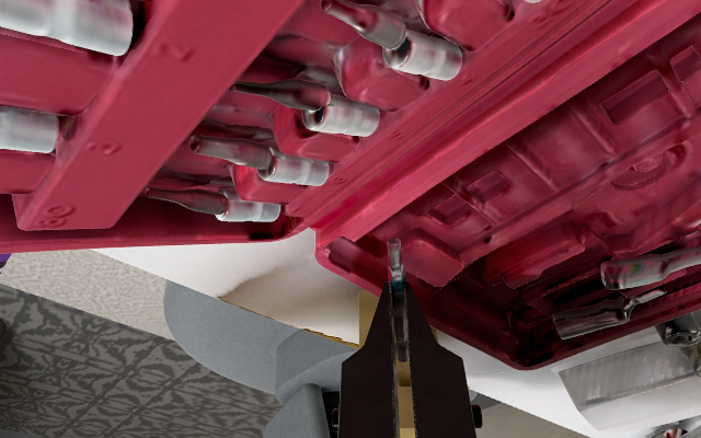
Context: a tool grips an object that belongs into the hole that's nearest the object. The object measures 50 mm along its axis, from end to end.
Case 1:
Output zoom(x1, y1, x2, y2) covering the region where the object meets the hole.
zoom(340, 298, 480, 438)
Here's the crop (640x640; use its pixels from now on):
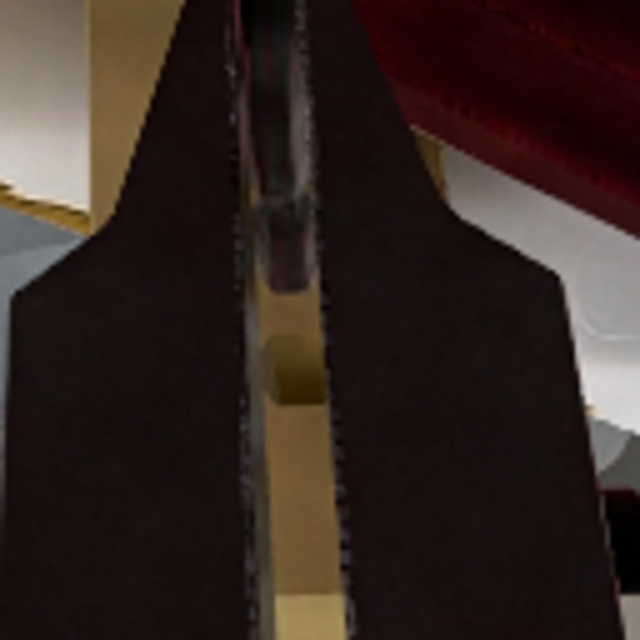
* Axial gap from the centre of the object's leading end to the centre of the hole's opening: 18 mm
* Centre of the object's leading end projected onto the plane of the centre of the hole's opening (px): (299, 374)
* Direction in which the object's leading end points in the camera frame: [0.10, 0.82, 0.57]
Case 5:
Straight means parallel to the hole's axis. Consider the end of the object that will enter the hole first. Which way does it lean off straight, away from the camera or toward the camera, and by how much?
Toward the camera, 14°
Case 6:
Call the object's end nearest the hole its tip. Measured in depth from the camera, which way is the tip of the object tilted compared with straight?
Toward the camera
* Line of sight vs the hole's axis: 23 degrees
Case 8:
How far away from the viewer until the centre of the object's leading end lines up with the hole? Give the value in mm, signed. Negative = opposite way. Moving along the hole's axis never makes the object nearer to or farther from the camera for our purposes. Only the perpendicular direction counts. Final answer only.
0
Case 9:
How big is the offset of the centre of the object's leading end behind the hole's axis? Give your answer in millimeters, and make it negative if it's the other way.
0
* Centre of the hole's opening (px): (298, 369)
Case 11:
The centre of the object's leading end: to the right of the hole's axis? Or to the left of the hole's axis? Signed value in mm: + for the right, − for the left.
0
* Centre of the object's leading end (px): (289, 273)
